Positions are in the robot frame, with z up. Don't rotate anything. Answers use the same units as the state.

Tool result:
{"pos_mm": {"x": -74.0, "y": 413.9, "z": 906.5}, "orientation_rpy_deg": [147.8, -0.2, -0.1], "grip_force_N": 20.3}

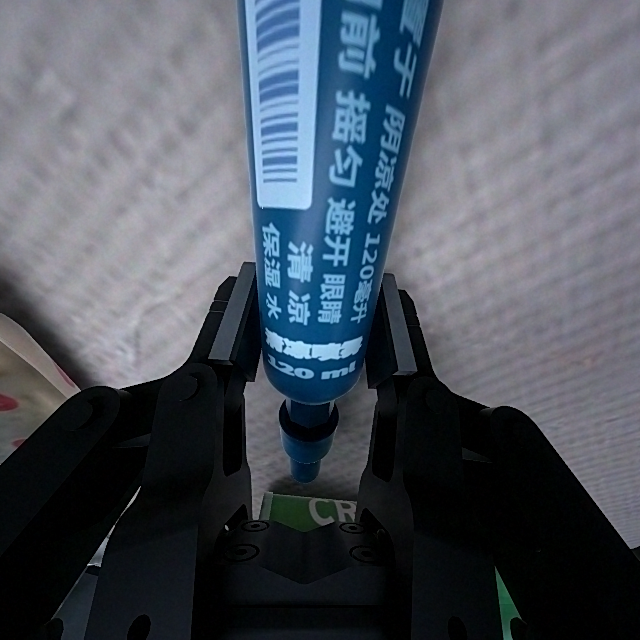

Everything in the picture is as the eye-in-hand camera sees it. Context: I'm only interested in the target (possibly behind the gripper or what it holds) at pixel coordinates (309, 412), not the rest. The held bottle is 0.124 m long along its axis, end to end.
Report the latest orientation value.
[147.8, -0.2, -0.1]
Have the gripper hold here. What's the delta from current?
{"x": 0.0, "y": 0.0, "z": 0.0}
